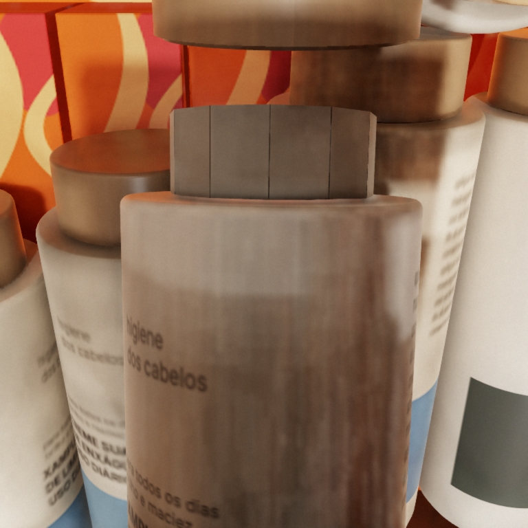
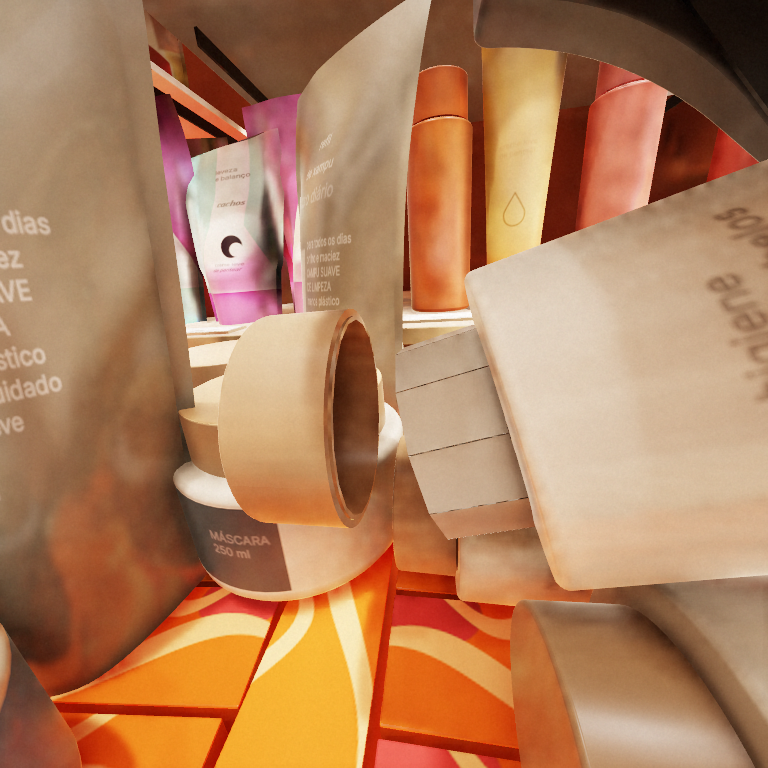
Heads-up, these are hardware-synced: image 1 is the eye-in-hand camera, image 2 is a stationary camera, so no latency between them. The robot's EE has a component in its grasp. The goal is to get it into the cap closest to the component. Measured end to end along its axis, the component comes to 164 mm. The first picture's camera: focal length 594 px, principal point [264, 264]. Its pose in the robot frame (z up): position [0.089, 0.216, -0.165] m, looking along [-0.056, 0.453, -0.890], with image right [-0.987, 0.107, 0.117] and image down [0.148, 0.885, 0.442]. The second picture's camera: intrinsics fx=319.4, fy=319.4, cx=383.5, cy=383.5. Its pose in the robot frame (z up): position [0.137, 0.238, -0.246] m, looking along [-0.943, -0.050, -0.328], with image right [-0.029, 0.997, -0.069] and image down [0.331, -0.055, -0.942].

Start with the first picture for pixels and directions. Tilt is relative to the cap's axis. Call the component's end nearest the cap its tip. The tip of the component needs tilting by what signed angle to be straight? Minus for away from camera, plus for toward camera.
+16°
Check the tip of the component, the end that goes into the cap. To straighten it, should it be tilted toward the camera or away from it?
Toward the camera
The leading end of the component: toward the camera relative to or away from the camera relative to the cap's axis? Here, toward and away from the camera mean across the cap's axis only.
Away
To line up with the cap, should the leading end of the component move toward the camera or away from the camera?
Toward
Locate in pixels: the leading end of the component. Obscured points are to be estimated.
[272, 114]
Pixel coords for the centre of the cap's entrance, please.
[285, 37]
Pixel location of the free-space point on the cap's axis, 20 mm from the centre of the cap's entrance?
[283, 149]
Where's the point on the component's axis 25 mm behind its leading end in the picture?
[270, 243]
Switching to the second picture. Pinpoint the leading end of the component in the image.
[429, 436]
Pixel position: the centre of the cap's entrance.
[362, 414]
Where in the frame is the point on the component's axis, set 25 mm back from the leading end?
[554, 407]
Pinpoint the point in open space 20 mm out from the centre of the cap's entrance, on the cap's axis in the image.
[455, 413]
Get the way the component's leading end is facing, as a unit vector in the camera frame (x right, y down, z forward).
[-0.92, 0.27, 0.29]
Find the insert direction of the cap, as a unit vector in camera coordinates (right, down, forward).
[-0.99, 0.03, 0.16]
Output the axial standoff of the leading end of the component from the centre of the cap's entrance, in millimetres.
14.4 mm
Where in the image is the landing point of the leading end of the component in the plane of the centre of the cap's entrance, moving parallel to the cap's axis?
[363, 436]
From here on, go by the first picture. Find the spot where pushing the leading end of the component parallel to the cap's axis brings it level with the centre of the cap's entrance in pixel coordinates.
[273, 34]
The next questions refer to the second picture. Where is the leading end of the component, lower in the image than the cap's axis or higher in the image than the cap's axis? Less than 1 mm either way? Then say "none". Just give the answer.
Lower
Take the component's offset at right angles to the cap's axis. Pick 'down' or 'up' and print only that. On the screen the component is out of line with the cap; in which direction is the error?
down
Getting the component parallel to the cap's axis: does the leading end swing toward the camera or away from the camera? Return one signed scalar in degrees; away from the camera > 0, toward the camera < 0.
-10
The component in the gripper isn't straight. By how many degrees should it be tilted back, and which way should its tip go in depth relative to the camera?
10°, tip toward the camera
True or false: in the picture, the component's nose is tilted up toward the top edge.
False
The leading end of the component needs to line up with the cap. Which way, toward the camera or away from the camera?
Toward
